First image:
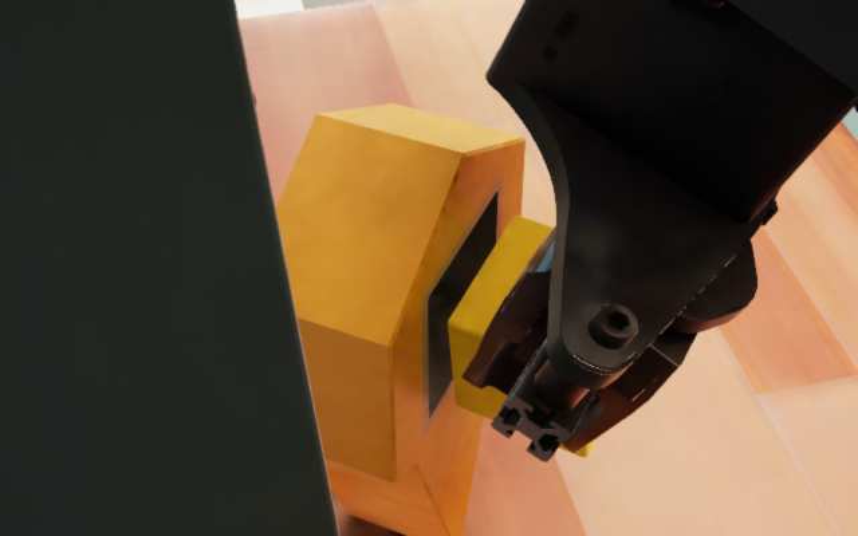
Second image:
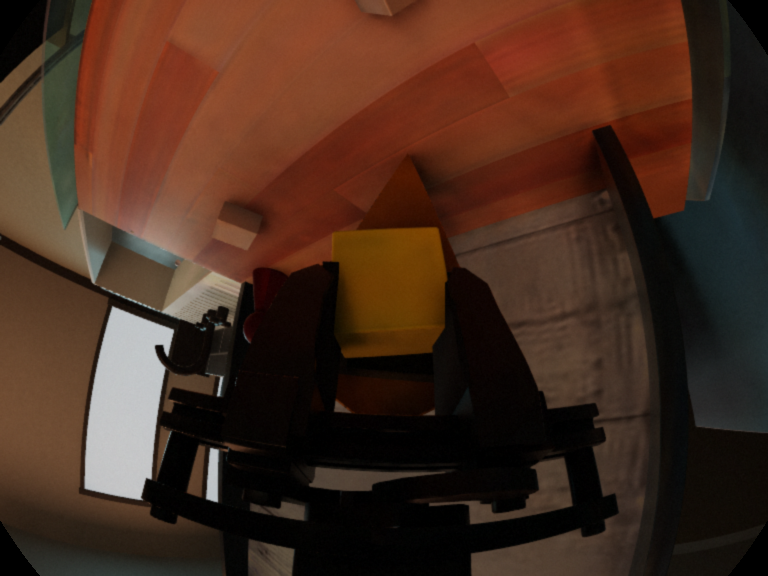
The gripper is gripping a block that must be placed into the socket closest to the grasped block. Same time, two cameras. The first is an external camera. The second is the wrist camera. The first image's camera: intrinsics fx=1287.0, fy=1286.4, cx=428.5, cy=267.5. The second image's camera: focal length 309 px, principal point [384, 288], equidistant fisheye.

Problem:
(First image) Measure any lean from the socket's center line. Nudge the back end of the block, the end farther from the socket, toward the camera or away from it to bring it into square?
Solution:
Away from it
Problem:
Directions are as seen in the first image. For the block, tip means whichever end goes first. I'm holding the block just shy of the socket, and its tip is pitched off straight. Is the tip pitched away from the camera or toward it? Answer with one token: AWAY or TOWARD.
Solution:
AWAY
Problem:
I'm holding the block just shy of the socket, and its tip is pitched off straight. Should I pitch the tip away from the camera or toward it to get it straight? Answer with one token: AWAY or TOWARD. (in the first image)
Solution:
TOWARD
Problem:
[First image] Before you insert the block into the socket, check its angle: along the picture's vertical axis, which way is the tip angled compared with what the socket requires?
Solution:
Up
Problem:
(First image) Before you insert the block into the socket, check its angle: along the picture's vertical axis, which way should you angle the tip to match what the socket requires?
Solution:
Down
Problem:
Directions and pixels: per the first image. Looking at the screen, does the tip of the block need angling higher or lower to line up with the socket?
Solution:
Lower
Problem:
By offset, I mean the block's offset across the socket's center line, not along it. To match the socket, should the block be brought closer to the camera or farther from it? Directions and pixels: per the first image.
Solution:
Closer
